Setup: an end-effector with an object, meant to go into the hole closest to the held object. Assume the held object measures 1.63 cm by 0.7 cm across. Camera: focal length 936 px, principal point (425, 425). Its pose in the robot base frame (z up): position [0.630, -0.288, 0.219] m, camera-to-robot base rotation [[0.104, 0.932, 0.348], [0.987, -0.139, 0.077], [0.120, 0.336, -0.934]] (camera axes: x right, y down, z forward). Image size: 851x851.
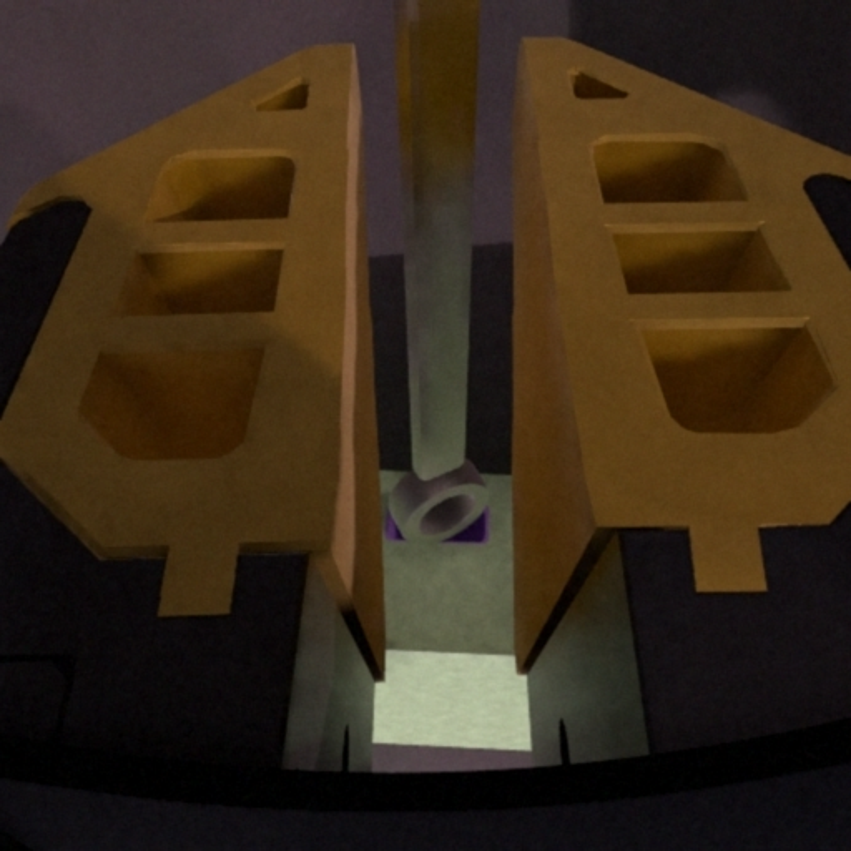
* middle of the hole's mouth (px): (437, 522)
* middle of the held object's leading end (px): (438, 525)
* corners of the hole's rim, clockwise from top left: (391, 502), (485, 505), (484, 542), (388, 539)
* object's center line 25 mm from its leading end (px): (438, 442)
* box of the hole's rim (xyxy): [388, 502, 485, 542]
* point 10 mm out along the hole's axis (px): (436, 490)
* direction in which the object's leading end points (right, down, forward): [0.01, 0.60, 0.80]
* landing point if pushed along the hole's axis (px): (438, 530)
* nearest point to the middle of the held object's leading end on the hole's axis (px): (437, 516)
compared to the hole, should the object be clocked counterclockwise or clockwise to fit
clockwise
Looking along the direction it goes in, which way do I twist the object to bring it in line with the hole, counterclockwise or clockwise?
Twist it 29° clockwise.
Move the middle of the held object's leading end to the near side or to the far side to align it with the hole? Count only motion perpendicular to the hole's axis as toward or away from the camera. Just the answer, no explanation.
far side
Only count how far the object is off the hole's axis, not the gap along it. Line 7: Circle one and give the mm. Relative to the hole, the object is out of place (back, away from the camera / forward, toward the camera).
Forward, toward the camera, 1.7 mm
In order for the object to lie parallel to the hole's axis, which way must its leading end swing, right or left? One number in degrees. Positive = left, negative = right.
-1
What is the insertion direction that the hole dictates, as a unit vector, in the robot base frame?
[0.85, 0.00, -0.53]
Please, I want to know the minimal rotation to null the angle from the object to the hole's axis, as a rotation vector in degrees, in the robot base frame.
[0, -1, 0]
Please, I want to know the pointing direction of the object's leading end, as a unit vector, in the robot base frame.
[0.84, -0.01, -0.55]
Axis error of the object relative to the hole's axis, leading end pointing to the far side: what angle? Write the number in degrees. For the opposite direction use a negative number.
1
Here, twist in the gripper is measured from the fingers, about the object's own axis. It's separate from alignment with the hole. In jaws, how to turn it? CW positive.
+25°
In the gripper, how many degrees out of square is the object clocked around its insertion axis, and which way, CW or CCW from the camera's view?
25° CCW
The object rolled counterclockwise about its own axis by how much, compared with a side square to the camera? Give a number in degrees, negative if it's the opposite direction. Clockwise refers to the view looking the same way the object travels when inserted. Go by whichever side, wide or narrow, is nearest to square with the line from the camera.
26
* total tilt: 1 deg
